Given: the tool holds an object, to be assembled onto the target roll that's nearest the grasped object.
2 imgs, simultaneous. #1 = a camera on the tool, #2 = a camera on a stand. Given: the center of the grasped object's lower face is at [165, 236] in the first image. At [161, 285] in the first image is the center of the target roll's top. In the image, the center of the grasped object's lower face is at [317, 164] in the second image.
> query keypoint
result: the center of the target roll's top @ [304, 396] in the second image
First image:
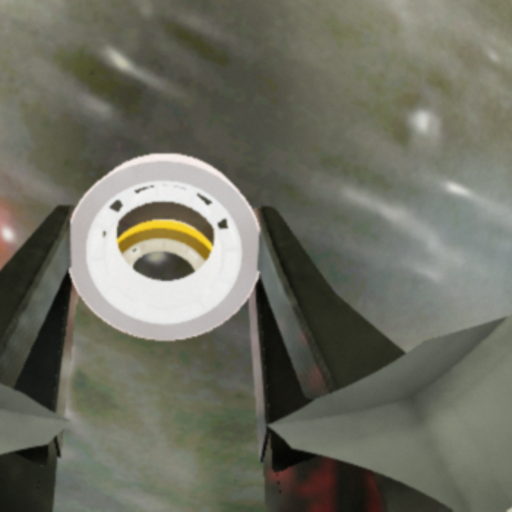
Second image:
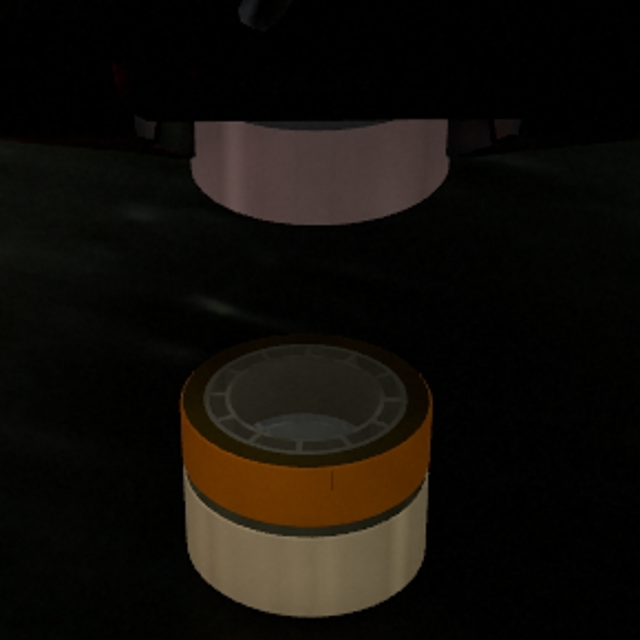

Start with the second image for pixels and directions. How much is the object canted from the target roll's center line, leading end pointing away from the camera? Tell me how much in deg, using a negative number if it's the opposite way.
+1.8
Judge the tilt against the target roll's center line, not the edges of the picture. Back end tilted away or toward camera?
toward
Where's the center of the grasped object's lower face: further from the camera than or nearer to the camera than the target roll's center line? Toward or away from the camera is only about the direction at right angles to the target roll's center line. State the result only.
Further
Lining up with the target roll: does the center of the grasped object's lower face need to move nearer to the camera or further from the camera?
Nearer
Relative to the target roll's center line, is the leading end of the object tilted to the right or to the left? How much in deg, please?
Left, 0.8 degrees
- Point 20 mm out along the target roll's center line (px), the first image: [158, 307]
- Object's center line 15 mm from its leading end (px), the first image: [163, 253]
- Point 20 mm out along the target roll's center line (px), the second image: [304, 296]
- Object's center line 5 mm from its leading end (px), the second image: [318, 138]
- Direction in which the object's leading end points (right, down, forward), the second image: [0.11, 0.83, 0.55]
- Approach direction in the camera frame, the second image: [0.12, 0.85, 0.52]
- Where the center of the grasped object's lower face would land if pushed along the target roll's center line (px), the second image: [317, 320]
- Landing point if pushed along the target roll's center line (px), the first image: [169, 214]
